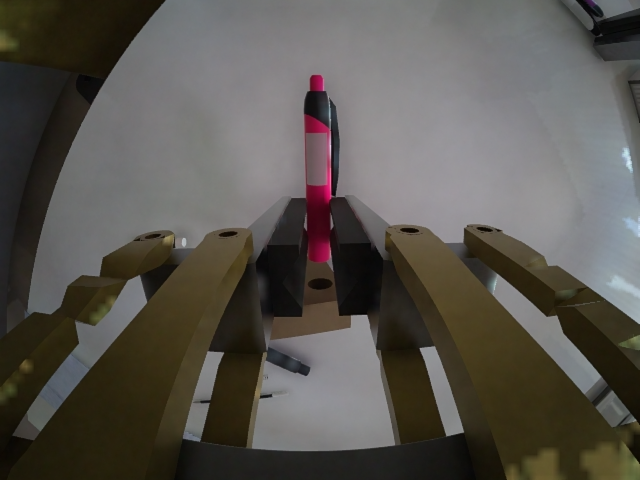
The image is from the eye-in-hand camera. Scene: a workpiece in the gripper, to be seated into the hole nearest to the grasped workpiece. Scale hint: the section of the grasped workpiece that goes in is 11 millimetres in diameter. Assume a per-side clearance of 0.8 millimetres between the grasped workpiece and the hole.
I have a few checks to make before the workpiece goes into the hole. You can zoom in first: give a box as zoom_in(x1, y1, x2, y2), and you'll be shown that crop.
zoom_in(260, 160, 400, 300)
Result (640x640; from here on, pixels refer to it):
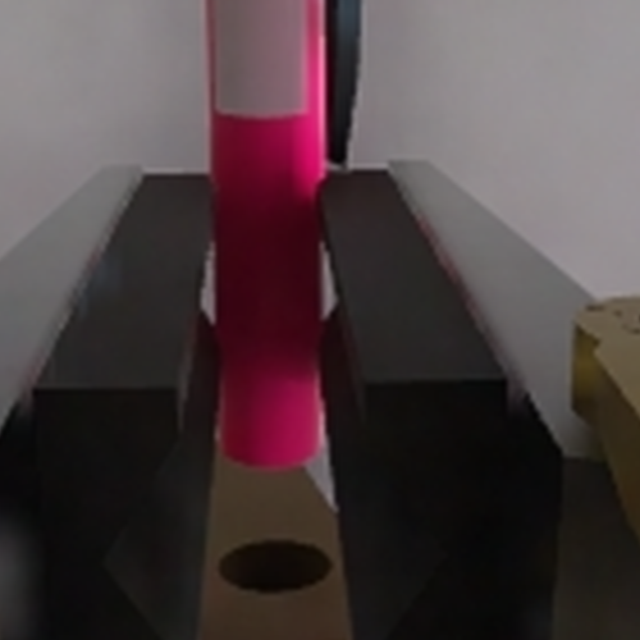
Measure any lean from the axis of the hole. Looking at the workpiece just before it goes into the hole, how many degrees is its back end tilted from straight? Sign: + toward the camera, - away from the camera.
+6°
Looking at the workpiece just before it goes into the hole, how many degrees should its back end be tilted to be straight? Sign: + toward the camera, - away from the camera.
-6°
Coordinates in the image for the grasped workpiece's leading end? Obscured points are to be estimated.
(270, 443)
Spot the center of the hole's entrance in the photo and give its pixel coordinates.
(274, 565)
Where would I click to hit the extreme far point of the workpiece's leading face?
(270, 419)
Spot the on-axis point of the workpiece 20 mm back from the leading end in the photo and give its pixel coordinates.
(268, 267)
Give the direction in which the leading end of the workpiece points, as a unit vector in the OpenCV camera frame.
[0.01, 0.90, 0.43]
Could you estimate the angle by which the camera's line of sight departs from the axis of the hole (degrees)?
63 deg
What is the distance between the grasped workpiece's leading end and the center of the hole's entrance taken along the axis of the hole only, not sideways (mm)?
13.9 mm
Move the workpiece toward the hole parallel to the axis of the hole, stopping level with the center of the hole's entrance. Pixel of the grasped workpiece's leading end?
(274, 559)
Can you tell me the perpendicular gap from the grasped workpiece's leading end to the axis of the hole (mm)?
1.5 mm
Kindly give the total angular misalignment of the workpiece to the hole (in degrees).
7 deg
